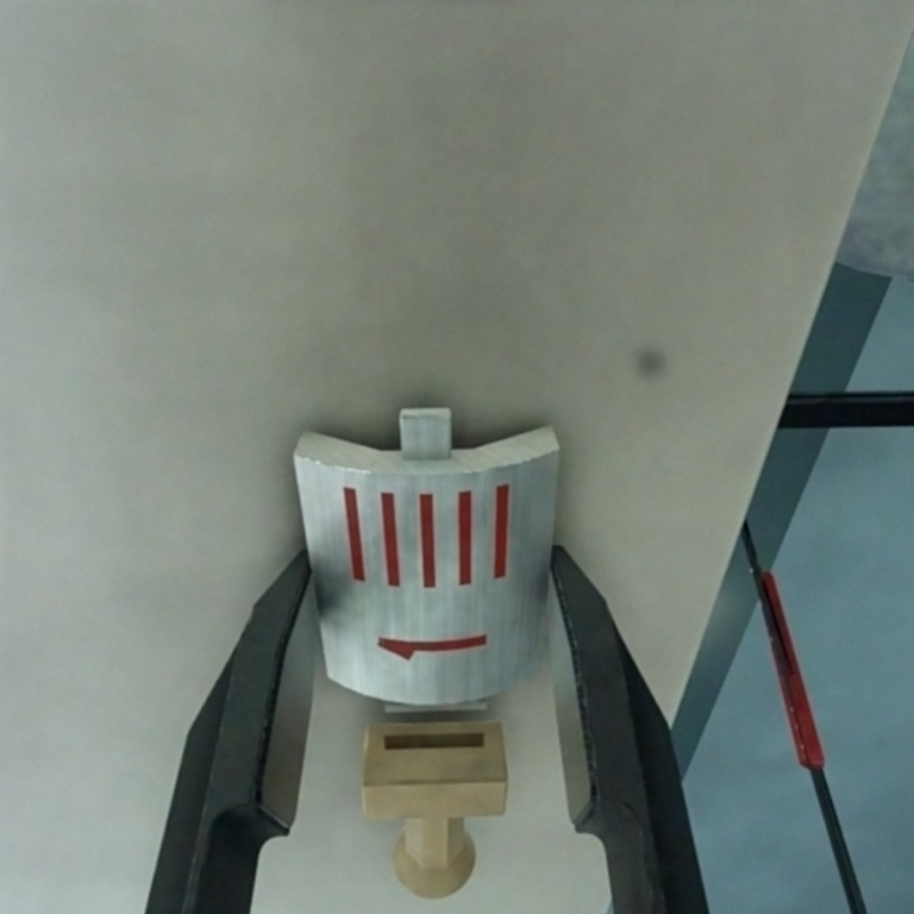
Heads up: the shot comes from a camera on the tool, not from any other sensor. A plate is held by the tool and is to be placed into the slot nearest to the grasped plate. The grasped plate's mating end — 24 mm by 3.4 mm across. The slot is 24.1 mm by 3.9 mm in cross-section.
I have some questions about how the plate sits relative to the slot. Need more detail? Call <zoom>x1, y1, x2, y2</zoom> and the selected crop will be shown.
<zoom>230, 370, 660, 800</zoom>
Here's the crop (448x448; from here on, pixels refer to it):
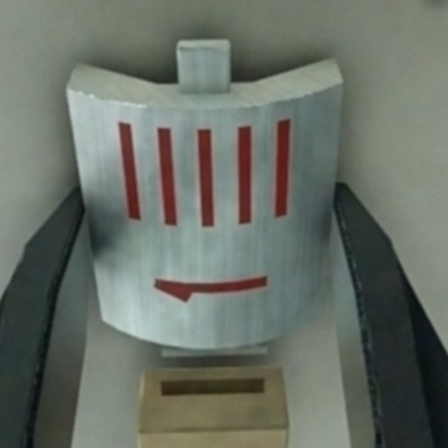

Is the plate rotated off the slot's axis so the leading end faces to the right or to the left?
Right

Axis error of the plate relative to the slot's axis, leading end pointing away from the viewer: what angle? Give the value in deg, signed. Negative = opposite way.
1.2

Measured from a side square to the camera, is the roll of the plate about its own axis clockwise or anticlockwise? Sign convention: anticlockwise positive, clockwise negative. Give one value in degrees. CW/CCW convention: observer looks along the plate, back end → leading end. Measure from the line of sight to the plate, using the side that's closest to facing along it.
-1.9

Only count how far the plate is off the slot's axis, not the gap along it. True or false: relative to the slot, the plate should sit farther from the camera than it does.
False
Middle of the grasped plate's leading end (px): x=214, y=349
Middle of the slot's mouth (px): x=212, y=386
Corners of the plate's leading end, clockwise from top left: x=162, y=344, x=266, y=342, x=267, y=354, x=161, y=357
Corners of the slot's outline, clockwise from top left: x=161, y=380, x=263, y=378, x=264, y=392, x=160, y=395
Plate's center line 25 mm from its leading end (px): x=211, y=269
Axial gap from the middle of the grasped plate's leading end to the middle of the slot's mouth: 10.2 mm
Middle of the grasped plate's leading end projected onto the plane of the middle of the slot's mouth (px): x=214, y=379
